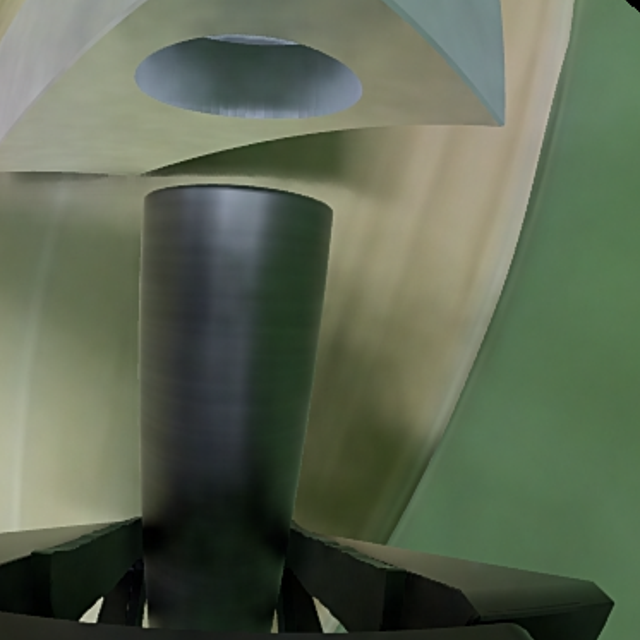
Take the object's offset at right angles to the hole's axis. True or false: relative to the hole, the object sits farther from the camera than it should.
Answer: True
